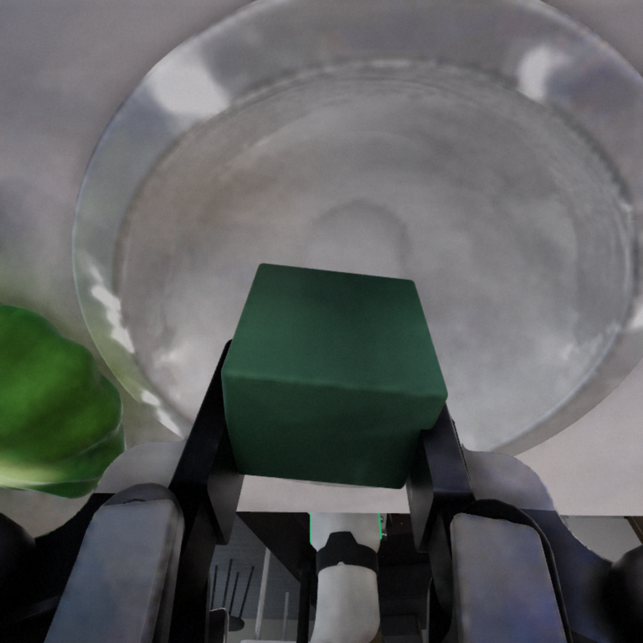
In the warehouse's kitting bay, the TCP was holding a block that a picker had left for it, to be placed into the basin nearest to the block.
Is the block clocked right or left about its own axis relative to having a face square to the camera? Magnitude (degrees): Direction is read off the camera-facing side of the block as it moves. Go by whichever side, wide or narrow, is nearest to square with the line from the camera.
Right, 5 degrees
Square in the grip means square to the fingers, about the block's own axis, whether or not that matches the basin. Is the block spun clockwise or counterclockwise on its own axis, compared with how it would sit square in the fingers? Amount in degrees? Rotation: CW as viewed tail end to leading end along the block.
Clockwise, 7 degrees
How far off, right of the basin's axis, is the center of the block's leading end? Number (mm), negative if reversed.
-9.0
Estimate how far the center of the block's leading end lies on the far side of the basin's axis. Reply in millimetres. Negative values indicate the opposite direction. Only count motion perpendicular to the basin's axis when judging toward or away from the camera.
-17.1
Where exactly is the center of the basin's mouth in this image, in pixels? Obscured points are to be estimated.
(362, 352)
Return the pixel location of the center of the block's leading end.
(329, 321)
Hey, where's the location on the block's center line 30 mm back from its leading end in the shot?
(326, 415)
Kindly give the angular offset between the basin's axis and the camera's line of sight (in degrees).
43 degrees
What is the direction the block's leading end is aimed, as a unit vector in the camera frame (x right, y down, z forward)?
[0.04, -0.62, 0.79]
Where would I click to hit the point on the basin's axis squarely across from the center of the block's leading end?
(364, 366)
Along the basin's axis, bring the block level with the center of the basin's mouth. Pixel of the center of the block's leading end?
(330, 307)
